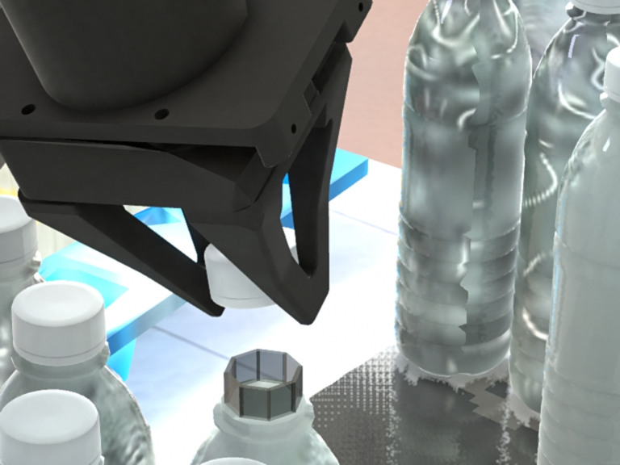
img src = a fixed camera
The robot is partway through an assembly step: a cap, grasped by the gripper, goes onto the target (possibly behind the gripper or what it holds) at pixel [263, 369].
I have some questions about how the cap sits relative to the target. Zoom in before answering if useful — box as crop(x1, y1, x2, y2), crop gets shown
crop(140, 200, 370, 430)
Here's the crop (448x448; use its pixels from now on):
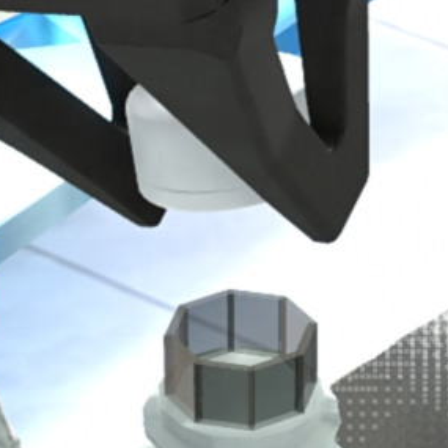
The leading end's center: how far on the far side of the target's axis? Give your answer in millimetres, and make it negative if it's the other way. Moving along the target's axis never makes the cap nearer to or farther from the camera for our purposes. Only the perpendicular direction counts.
-1.4
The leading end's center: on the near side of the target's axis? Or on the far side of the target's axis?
Near side
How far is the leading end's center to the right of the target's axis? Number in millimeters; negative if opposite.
-0.8
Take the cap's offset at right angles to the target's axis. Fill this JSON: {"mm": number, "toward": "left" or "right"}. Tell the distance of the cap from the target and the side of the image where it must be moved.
{"mm": 0.8, "toward": "right"}
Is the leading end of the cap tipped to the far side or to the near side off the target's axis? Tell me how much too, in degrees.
9° to the near side
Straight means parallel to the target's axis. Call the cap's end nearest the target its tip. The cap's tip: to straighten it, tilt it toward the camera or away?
Away, by 9°.
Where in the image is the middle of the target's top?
[241, 329]
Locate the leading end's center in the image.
[235, 174]
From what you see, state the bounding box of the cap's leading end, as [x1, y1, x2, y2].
[139, 136, 332, 213]
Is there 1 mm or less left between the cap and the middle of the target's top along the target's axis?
No
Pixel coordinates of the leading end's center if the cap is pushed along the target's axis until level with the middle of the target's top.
[235, 334]
